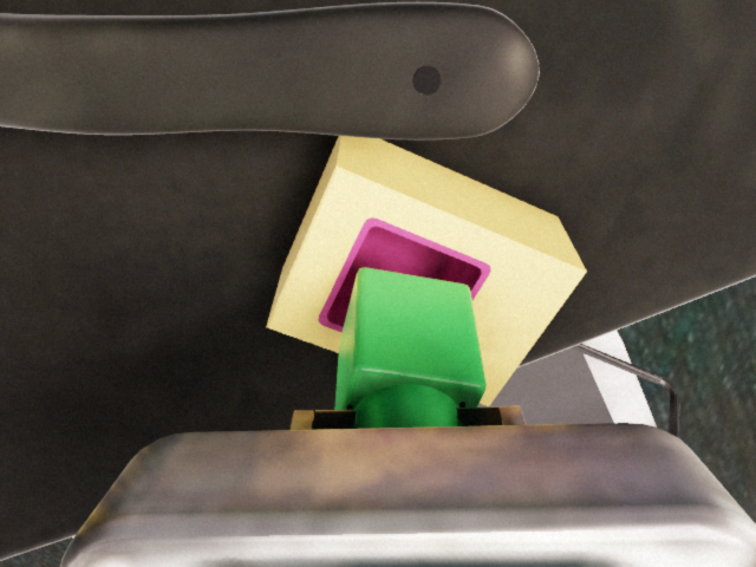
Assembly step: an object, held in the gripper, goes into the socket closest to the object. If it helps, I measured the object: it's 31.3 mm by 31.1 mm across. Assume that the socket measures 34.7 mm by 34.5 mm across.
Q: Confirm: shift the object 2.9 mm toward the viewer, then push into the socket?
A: Not yet. Tilt the object's back end 9° toward the viewer, pivoting on its leading end. Roll it 12° clockwise, as seen from its back end. Then make that move, and guide it straight in.
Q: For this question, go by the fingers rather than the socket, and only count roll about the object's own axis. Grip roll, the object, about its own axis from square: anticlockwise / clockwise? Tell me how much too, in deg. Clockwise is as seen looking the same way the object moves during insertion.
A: clockwise, 15°
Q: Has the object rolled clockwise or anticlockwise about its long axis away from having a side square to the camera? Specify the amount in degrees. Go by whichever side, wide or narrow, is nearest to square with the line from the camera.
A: clockwise, 15°
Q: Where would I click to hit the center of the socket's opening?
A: (402, 295)
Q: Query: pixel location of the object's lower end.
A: (402, 315)
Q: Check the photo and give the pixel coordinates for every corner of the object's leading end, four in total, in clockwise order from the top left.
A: (358, 263), (471, 283), (440, 360), (338, 345)
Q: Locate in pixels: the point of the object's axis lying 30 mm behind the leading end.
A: (405, 399)
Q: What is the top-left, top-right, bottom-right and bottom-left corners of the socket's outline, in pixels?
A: (371, 223), (484, 269), (429, 358), (324, 320)
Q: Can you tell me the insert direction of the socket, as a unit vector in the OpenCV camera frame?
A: [0.01, -0.53, 0.85]
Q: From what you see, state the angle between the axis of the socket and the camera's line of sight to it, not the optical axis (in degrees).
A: 33°
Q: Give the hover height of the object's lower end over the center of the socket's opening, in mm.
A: 5.8 mm
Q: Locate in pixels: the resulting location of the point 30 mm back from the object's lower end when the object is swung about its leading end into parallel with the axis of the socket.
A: (404, 386)
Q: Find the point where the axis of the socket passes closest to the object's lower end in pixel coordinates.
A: (402, 306)
